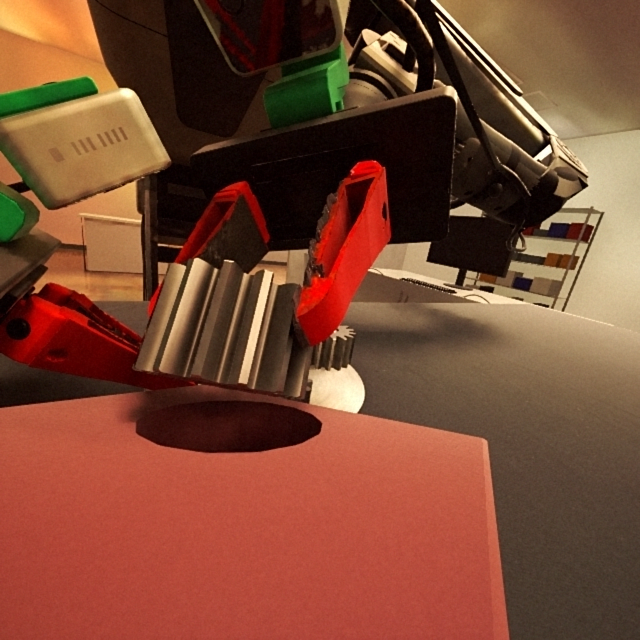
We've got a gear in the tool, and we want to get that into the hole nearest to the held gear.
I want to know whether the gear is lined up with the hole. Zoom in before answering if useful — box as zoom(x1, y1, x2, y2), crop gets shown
zoom(0, 190, 360, 550)
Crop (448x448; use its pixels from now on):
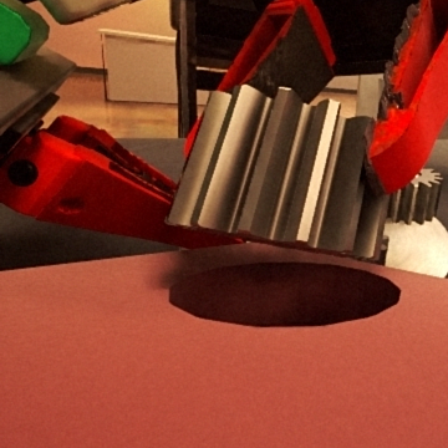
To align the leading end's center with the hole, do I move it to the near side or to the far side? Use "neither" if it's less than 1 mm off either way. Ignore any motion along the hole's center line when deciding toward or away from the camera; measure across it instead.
near side
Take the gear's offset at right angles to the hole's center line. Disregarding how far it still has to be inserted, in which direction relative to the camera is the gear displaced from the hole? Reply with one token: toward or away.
away
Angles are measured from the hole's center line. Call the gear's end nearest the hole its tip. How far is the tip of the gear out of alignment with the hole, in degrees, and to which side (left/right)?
8 degrees, left
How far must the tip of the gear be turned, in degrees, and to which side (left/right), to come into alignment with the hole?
8 degrees, right
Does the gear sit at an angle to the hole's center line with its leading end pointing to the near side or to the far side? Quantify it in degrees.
12° to the near side
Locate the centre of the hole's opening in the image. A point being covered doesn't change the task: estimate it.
(293, 285)
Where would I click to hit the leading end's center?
(278, 244)
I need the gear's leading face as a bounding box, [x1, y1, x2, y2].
[163, 222, 377, 261]
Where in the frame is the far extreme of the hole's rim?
(294, 261)
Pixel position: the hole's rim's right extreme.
(397, 285)
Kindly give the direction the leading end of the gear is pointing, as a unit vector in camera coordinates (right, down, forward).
[-0.16, 0.94, -0.30]
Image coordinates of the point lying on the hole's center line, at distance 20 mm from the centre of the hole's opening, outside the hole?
(303, 187)
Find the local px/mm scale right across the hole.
5.1
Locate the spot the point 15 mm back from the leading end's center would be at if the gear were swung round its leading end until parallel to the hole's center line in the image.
(285, 172)
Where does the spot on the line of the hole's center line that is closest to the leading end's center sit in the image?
(297, 246)
